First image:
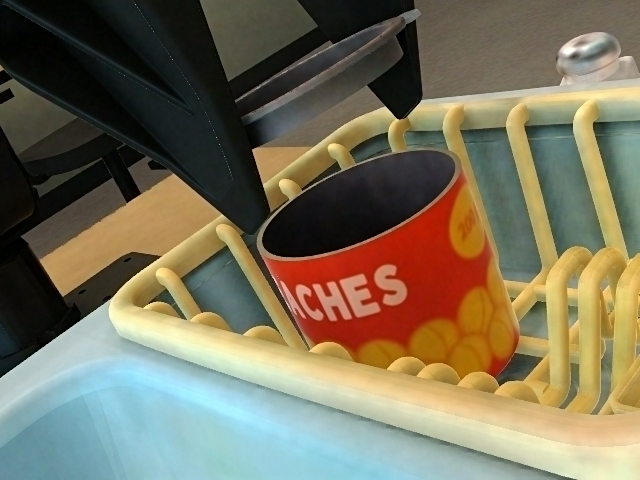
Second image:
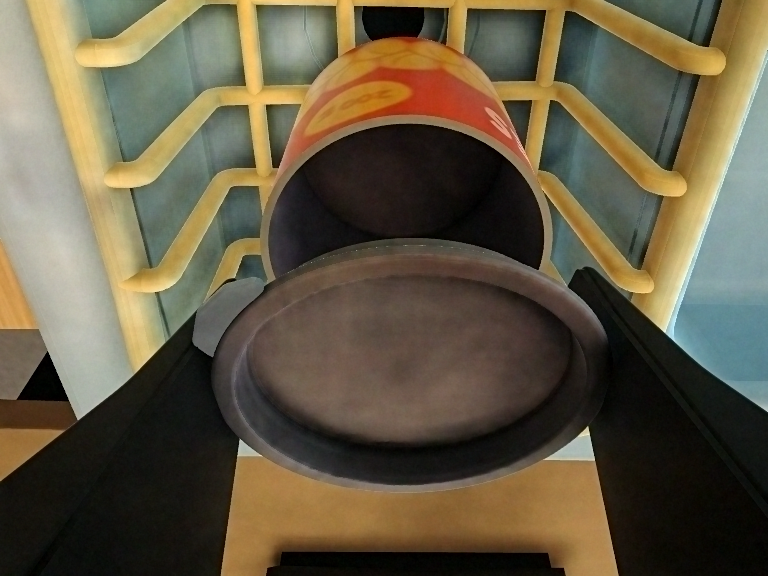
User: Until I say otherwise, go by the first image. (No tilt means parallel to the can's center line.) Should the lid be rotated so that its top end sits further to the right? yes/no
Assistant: yes
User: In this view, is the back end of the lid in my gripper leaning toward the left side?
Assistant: Yes
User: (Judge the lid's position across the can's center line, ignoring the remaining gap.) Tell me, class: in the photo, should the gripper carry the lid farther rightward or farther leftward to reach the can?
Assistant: It should carry it farther rightward.
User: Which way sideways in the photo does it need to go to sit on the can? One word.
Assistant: right
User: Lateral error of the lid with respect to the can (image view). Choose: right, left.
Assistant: Left
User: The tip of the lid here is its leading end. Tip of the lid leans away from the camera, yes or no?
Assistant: No
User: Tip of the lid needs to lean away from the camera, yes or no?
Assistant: Yes
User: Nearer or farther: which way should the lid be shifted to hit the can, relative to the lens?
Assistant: Nearer
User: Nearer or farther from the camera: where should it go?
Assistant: nearer
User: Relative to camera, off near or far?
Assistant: Far
